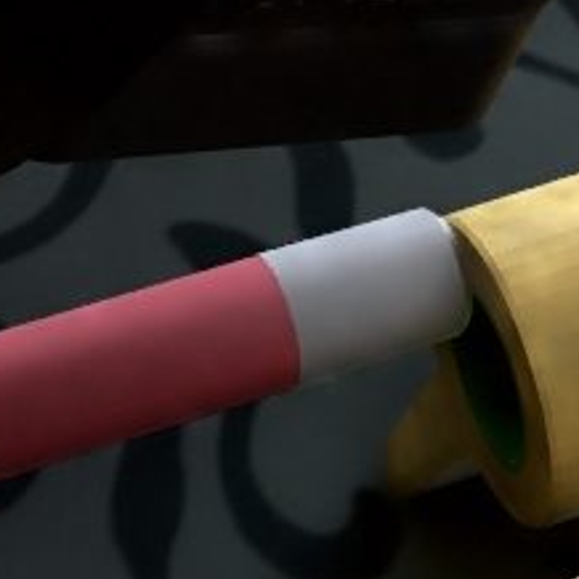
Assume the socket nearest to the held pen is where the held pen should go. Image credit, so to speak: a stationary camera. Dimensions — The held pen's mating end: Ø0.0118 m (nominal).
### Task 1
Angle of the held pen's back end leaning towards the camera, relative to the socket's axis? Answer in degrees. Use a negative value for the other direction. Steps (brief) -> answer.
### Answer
Leading end at [450, 268]
30 mm back along its center line: [115, 370]
If it were straight, that would be at [114, 374]
The difference has a component of 1.9 px nearer to the camera
At about 2.38 px/mm, that's 1.9 / 2.38 = 0.8 mm
Its back end leans asin(0.8 / 30) = 2° that way, so its leading end points further from the camera
=> 2
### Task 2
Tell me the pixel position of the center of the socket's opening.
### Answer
[485, 374]
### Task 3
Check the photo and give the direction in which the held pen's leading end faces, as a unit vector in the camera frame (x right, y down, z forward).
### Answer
[0.90, -0.26, 0.35]
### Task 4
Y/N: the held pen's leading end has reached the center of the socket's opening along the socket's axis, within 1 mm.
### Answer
yes
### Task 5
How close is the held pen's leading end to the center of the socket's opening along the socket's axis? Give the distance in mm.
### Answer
0.3 mm
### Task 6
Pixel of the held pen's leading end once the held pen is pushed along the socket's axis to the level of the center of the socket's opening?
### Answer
[453, 267]
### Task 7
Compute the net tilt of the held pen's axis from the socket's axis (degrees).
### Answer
2°
